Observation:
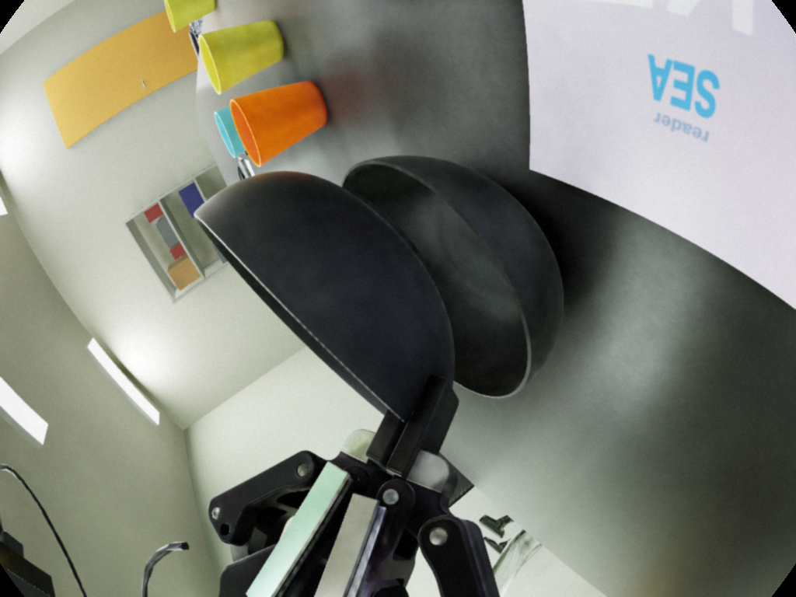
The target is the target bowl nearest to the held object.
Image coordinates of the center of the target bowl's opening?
(420, 291)
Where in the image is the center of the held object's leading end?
(371, 250)
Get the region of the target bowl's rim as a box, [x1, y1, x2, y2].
[345, 164, 526, 395]
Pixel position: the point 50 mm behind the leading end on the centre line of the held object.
(310, 311)
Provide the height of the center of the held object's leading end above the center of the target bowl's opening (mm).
15 mm
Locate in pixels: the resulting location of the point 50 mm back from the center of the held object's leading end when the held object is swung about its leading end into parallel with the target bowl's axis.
(298, 296)
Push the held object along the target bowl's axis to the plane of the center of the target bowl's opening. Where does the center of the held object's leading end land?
(391, 238)
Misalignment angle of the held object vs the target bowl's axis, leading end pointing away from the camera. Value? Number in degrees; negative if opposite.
1
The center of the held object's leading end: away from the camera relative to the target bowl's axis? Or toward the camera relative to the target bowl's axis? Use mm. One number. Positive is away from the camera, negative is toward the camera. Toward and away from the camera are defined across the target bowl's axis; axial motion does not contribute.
-6
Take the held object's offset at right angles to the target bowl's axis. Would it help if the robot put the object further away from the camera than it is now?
Yes
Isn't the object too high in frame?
Yes
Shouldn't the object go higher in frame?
No
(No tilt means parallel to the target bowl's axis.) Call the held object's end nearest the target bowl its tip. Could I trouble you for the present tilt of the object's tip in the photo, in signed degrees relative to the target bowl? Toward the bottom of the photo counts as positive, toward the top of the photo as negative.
-12°
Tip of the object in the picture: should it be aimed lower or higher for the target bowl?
lower
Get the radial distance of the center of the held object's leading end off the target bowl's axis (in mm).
37 mm
